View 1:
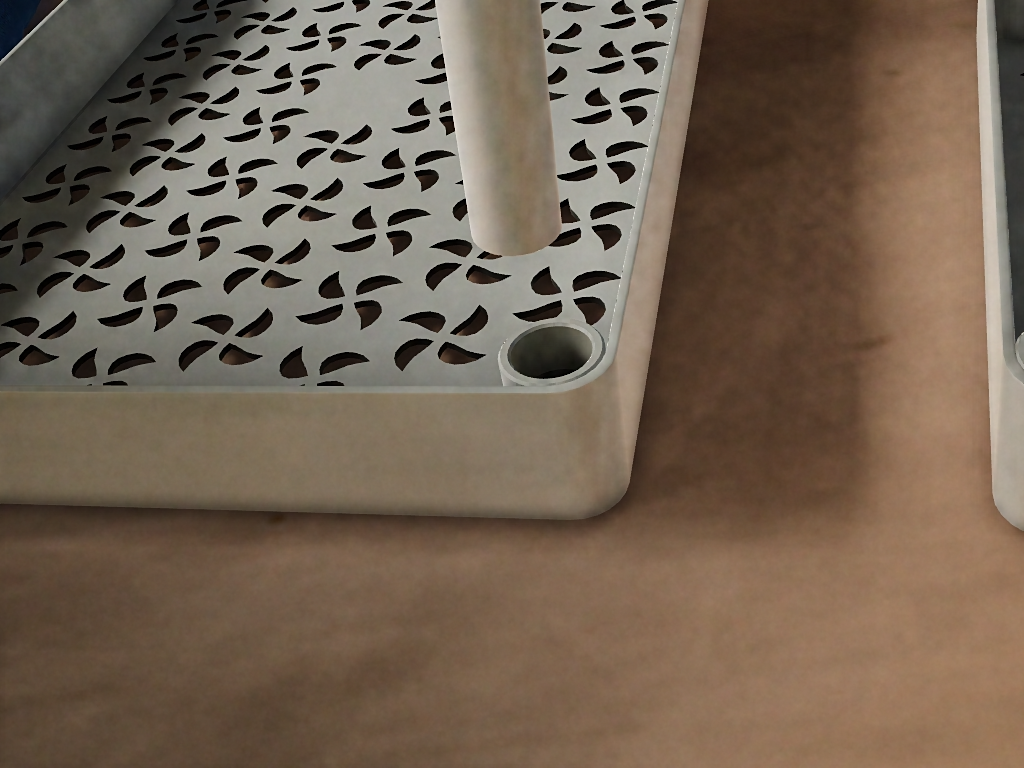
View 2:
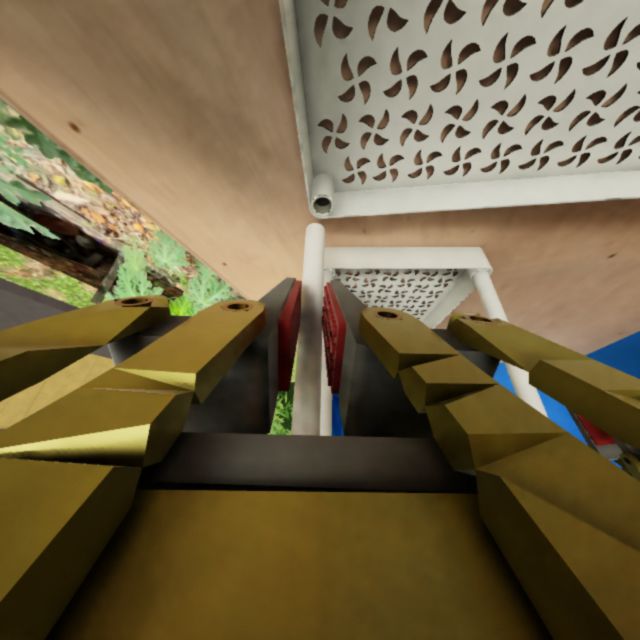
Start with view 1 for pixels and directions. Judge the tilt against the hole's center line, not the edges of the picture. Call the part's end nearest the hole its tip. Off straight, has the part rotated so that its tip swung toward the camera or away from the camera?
Away from the camera
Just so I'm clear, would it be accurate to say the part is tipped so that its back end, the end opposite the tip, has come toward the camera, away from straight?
Yes
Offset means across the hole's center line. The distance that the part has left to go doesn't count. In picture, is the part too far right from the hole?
No
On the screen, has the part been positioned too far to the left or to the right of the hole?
It has been positioned too far to the left.
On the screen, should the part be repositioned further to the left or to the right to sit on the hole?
It should be repositioned further to the right.
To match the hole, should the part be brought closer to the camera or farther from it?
Farther
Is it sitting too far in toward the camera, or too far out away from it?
Too far in toward the camera
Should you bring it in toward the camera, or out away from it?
Out away from it
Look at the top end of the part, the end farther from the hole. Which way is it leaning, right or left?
Right
